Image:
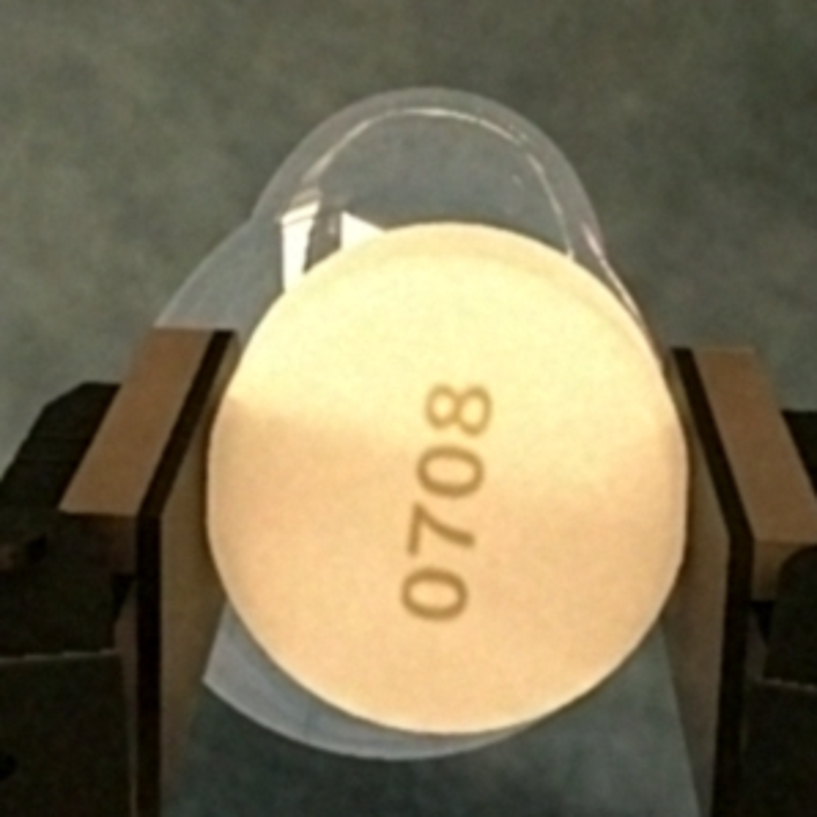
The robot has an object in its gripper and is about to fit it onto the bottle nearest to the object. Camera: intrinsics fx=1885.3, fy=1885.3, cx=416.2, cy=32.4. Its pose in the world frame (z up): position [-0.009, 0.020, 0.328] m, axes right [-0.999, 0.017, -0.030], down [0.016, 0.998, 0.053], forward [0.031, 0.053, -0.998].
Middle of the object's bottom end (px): (448, 437)
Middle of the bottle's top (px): (379, 586)
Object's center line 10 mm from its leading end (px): (447, 475)
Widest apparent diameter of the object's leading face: 439 px
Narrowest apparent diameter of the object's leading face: 427 px
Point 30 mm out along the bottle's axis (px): (358, 734)
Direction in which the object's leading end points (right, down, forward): [0.03, -0.07, 1.00]

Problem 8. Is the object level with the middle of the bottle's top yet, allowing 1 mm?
No
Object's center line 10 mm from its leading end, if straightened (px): (446, 472)
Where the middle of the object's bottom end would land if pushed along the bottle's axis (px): (449, 413)

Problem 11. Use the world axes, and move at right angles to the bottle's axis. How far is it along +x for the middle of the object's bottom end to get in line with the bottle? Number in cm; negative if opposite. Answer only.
0.63

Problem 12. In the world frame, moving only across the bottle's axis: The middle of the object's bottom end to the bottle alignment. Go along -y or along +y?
+y

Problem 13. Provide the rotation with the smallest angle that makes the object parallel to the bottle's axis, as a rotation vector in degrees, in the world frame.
[1, 0, 0]

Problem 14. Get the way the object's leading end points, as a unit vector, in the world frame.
[0.00, -0.02, -1.00]

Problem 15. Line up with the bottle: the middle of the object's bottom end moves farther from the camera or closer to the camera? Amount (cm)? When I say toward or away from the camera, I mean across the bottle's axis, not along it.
1.57 cm farther

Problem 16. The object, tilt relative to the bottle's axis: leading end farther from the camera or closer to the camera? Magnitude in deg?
1 degree closer
